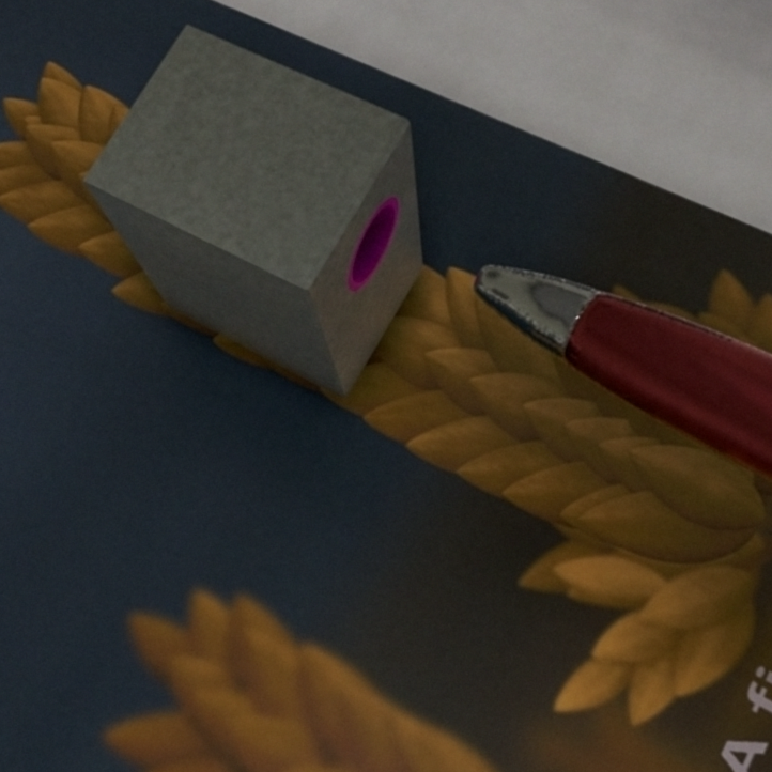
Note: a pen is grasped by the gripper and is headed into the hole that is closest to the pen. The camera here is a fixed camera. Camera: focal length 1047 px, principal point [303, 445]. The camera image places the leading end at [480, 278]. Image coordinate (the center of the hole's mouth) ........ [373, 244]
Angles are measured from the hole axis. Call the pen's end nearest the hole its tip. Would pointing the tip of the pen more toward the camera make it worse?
No

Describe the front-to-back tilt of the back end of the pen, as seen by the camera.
Leaning toward the camera
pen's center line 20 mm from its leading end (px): [618, 344]
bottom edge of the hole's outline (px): [355, 283]
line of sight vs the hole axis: 74 deg
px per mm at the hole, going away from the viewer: 2.1
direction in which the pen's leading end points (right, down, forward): [-0.78, -0.47, 0.41]
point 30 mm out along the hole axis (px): [576, 339]
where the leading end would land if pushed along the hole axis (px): [377, 230]
